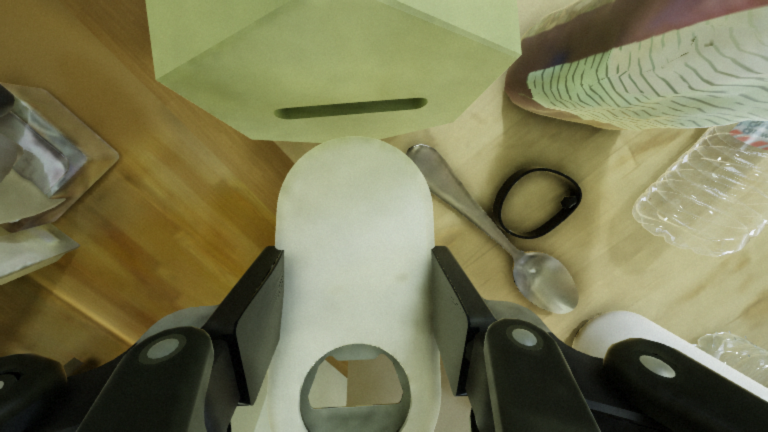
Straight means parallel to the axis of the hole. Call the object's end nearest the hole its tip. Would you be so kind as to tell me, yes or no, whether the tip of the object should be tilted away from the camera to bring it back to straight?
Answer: No

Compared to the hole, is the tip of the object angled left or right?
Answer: Right.

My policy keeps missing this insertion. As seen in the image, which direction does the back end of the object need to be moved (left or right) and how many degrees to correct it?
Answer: Right, 6 degrees
